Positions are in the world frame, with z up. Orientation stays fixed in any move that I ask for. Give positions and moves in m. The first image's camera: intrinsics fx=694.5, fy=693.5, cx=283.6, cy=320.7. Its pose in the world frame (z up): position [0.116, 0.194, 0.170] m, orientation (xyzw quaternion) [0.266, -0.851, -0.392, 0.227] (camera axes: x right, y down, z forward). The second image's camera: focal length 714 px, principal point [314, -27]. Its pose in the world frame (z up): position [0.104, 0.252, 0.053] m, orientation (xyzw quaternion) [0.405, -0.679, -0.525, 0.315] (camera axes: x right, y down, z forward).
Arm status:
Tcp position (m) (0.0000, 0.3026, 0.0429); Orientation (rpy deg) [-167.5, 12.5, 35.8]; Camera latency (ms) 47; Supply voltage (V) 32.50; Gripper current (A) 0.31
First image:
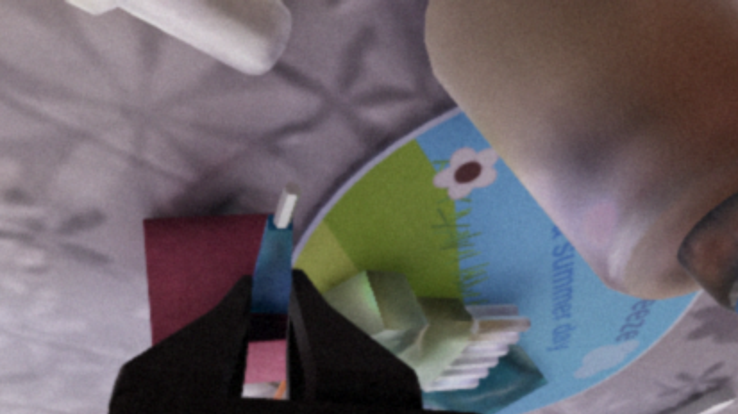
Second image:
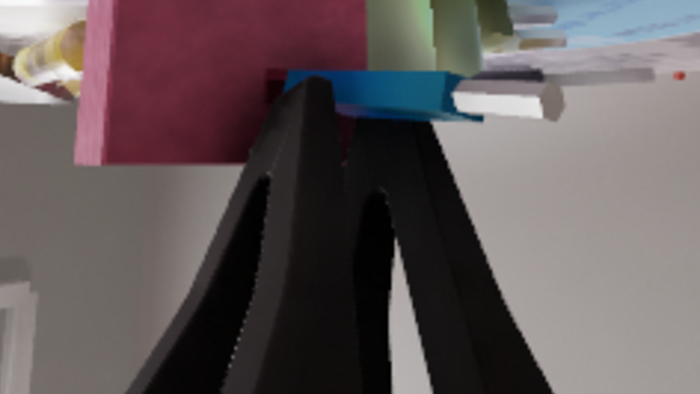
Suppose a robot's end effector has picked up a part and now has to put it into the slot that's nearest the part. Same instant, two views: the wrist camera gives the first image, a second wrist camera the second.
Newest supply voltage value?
32.50 V
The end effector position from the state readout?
(0.0000, 0.3026, 0.0429)
